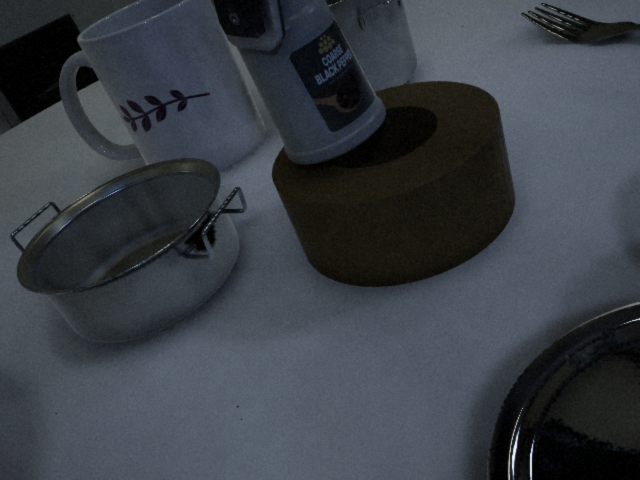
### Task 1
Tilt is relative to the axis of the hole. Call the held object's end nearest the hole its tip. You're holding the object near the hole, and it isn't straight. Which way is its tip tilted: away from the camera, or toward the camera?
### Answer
toward
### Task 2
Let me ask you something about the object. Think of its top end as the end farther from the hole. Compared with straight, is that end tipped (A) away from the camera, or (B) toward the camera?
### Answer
A
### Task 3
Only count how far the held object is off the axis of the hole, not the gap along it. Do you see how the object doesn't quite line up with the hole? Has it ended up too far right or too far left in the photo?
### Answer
It's ended up too far left.
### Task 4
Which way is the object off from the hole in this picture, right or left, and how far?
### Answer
Left, 16.6 mm
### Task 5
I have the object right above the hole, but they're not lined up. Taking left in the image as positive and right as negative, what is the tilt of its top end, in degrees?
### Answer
6.6°
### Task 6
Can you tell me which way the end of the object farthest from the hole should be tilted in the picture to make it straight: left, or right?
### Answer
Right
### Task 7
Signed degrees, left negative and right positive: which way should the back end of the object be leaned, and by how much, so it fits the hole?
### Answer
+6.6°
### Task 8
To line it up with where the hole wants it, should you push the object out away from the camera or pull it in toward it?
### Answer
Pull in
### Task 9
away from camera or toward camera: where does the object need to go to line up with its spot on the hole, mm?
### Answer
toward camera, 3.6 mm
